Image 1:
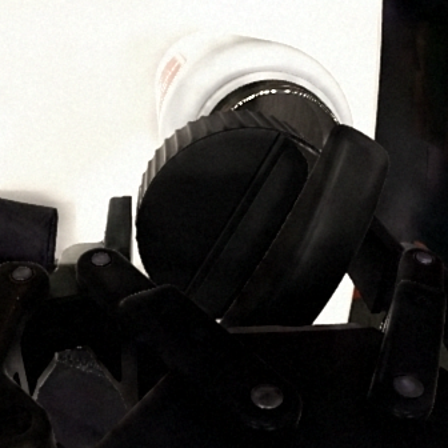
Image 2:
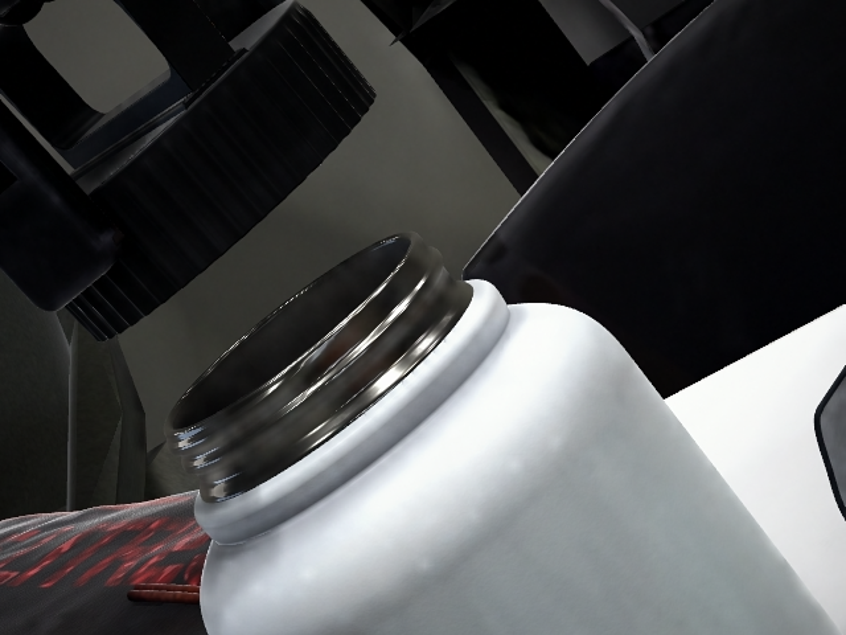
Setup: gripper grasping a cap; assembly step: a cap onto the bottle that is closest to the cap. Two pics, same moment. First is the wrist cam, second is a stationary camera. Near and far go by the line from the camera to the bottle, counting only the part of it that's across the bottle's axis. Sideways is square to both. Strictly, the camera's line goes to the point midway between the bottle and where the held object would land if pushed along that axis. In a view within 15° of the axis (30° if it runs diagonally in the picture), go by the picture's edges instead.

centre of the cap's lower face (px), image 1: (234, 203)
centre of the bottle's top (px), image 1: (279, 162)
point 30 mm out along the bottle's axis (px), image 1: (300, 188)
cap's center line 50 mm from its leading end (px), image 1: (264, 282)
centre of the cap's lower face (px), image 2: (237, 217)
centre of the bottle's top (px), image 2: (288, 330)
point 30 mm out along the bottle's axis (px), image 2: (184, 198)
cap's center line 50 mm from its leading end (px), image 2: (52, 12)
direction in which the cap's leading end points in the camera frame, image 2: [0.66, 0.73, 0.16]
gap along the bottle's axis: 18.7 mm
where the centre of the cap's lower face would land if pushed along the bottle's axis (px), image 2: (300, 296)
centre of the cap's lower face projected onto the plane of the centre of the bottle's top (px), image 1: (226, 185)
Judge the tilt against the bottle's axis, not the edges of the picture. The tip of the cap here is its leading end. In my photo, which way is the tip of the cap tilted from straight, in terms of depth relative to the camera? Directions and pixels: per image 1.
Toward the camera
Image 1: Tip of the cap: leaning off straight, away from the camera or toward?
Toward
